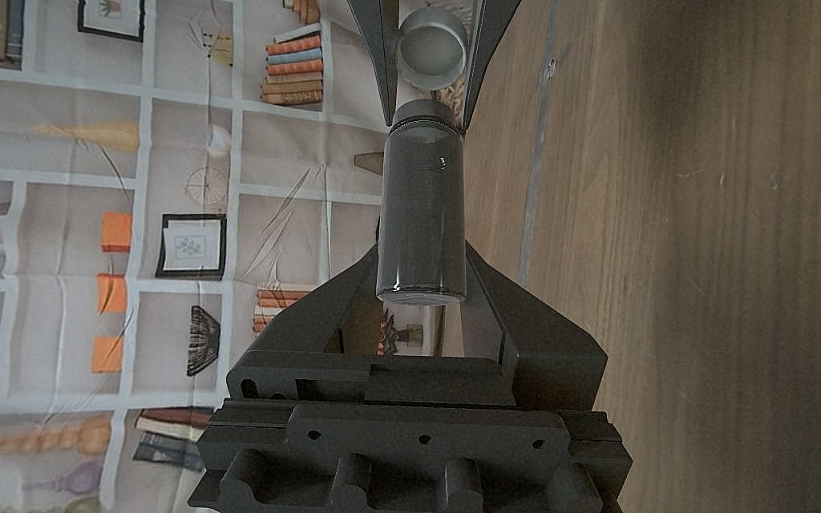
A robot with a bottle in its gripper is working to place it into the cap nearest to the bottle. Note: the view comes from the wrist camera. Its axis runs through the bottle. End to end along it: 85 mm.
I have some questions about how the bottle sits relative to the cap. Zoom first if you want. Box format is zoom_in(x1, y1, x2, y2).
zoom_in(200, 0, 660, 460)
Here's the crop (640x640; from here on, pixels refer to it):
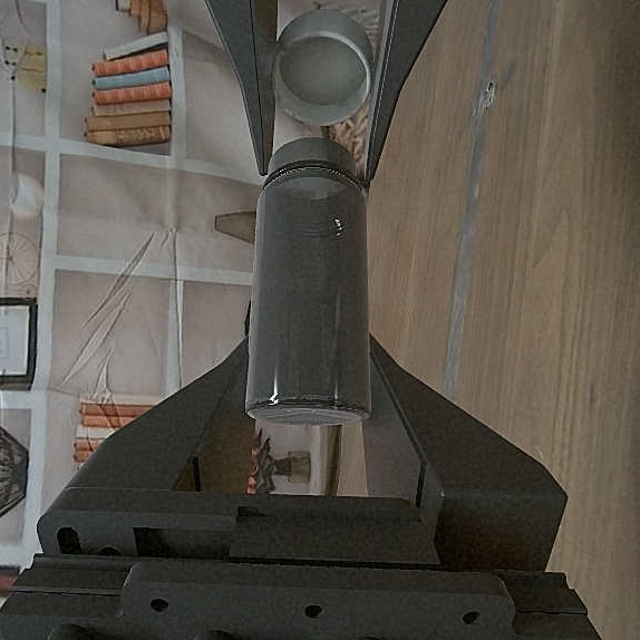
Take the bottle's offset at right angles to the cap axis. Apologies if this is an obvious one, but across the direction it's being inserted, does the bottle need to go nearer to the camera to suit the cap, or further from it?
nearer
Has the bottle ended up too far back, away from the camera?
Yes
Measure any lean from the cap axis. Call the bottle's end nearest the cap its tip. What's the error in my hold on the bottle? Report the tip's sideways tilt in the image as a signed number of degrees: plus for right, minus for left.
-4°
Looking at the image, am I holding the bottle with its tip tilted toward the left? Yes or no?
Yes
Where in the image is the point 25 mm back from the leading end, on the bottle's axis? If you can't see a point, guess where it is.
[310, 234]
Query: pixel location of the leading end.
[312, 171]
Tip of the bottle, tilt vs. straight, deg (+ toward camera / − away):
2°
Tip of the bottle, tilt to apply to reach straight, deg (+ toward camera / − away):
-2°
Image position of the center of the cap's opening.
[320, 84]
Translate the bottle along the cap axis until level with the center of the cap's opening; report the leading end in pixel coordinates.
[319, 104]
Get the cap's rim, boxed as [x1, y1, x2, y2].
[275, 37, 367, 122]
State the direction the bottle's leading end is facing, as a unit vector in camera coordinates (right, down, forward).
[0.03, -0.96, 0.29]
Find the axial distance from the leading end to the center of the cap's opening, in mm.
31 mm
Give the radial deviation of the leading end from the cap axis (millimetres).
8 mm
